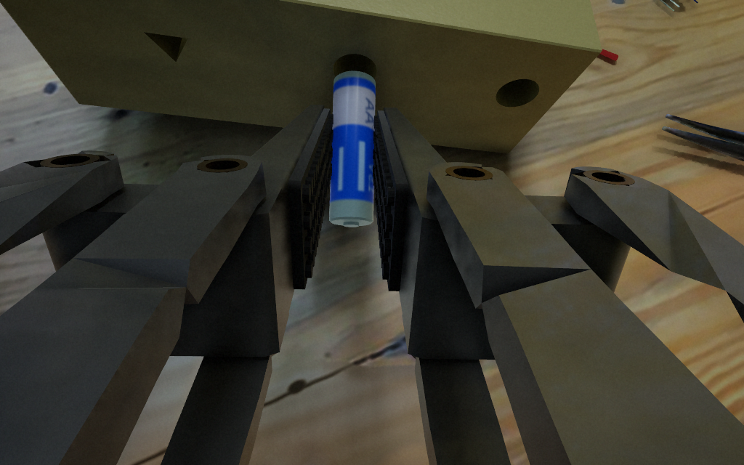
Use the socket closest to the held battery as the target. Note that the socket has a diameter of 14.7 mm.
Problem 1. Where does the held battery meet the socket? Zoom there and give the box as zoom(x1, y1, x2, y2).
zoom(240, 0, 500, 260)
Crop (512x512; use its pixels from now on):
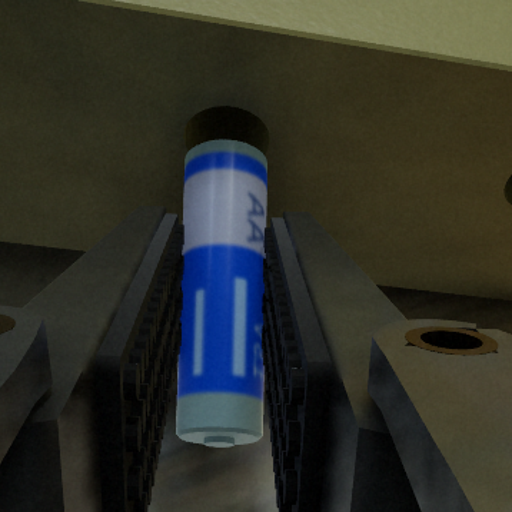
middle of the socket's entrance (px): (226, 139)
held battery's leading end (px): (226, 159)
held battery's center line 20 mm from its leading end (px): (223, 272)
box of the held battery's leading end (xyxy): [184, 137, 267, 180]
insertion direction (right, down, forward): [0.02, -0.93, 0.36]
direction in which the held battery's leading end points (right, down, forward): [0.02, -0.99, 0.15]
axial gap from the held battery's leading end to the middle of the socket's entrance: 4.0 mm
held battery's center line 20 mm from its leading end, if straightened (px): (222, 259)
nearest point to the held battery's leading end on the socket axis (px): (226, 158)
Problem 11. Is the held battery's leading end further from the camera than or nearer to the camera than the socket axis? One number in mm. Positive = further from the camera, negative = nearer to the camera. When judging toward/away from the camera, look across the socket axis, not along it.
0.4
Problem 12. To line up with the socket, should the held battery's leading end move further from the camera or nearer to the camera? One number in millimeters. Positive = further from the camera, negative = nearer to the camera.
-0.4
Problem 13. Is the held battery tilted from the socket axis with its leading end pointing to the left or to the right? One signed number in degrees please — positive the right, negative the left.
-1
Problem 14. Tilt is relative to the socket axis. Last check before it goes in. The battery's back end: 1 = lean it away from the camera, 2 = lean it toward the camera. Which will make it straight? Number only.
2
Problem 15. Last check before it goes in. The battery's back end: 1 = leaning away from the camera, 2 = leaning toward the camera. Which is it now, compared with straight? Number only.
1
